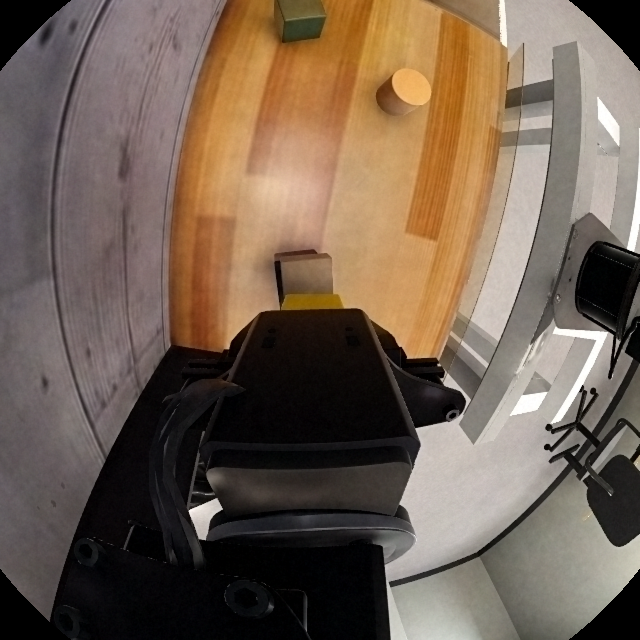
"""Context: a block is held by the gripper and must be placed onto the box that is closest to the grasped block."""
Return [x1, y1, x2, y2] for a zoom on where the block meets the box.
[220, 220, 390, 390]
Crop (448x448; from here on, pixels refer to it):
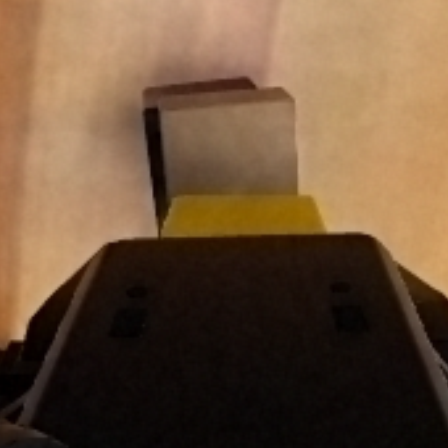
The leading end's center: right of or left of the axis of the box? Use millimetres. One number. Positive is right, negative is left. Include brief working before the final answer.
Leading end at [244, 265], box at [236, 238]
Gap along the axis ≈ 14.8 mm
Pushed straight on, it lands at [235, 238]
Its miss has a component of 0.8 px left
Scale that way ≈ 4.6 px/mm
Offset = 0.8 / 4.6 = 0.2 mm
Answer: -0.2
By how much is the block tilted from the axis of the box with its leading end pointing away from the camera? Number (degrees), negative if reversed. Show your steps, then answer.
If it were straight, the block would be seen about 25° from end-on
It's seen about 18° from end-on
Its back end leans 25 - 18 = 7° toward the camera, so its leading end points away from the camera
Answer: 7
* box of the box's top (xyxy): [157, 98, 303, 362]
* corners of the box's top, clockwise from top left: [157, 110], [296, 98], [303, 347], [183, 362]
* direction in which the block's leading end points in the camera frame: [-0.03, -0.31, 0.95]
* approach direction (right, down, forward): [-0.15, -0.40, 0.90]
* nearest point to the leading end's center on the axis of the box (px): [245, 265]
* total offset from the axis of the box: 0.2 mm
